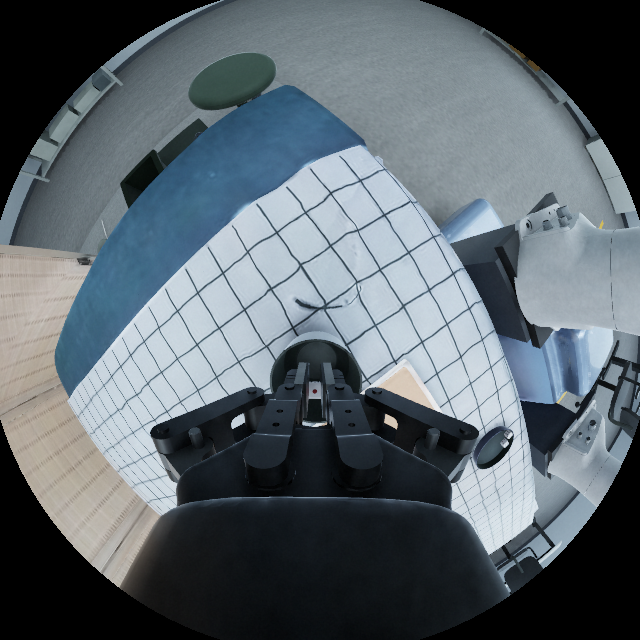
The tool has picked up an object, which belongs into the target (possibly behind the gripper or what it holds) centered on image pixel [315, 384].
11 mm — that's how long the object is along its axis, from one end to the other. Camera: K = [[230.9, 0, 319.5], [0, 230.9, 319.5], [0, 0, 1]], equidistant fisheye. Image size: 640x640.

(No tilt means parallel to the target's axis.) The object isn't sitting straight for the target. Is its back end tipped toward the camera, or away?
Toward
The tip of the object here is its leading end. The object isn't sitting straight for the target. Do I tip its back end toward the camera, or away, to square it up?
Away
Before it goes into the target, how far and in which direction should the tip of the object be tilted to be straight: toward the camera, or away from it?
15° toward the camera
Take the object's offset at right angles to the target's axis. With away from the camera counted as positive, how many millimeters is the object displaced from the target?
-4.3 mm
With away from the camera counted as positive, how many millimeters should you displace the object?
4.3 mm
